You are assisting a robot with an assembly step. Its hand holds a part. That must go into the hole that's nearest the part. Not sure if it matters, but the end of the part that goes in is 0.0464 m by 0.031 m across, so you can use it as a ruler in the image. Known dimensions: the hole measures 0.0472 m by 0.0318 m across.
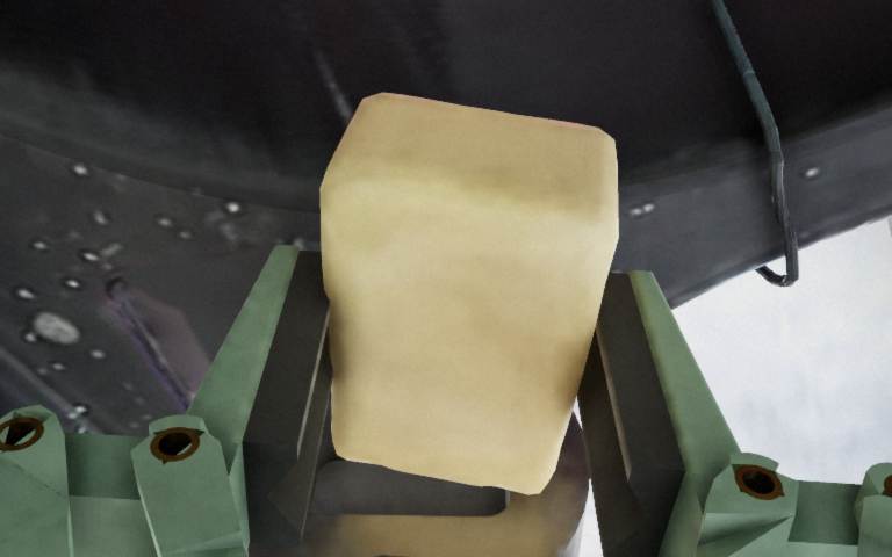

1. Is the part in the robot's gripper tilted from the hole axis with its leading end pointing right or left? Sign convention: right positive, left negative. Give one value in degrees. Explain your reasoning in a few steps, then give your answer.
Leading end at [447, 430]
50 mm back along its center line: [470, 252]
If it were straight, that would be at [443, 249]
The difference has a component of 27.2 px right
At about 5.63 px/mm, that's 27.2 / 5.63 = 4.8 mm
Its tail end leans asin(4.8 / 50) = 6° that way, so its leading end points left
=> -6
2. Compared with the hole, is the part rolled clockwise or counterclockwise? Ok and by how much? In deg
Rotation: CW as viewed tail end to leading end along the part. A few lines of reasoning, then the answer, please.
Across its leading end, its midline runs from [351, 413] to [546, 448]
Matched to the hole, that would run from [348, 423] to [546, 438]
So it's rolled about 8° clockwise
=> clockwise, 8°
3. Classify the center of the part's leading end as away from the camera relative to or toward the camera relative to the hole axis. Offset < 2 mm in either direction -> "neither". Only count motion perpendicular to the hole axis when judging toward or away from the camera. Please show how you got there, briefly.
Leading end at [447, 430], hole at [403, 454]
Gap along the axis ≈ 8.9 mm
Pushed straight in, it lands at [448, 456]
Its miss has a component of 5.1 px toward the camera
Scale that way ≈ 3.61 px/mm
Offset = 5.1 / 3.61 = 1.4 mm
=> neither
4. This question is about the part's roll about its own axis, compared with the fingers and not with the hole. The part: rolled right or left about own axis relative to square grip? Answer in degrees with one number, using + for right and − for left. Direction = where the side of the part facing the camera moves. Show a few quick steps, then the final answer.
Across its leading end, its midline runs from [351, 413] to [546, 448]
Square in the fingers, that would run from [348, 423] to [546, 437]
So it's rolled about 8° left
=> -8
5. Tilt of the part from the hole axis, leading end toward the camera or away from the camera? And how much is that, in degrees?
away, 1°
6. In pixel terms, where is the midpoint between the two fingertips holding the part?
[460, 301]
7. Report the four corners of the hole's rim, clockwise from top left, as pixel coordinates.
[309, 399], [507, 401], [511, 517], [286, 513]
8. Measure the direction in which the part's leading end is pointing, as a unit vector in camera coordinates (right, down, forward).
[-0.08, 0.75, 0.66]
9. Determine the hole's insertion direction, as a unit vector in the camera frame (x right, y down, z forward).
[0.02, 0.76, 0.65]
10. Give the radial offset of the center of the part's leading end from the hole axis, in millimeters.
10.1 mm
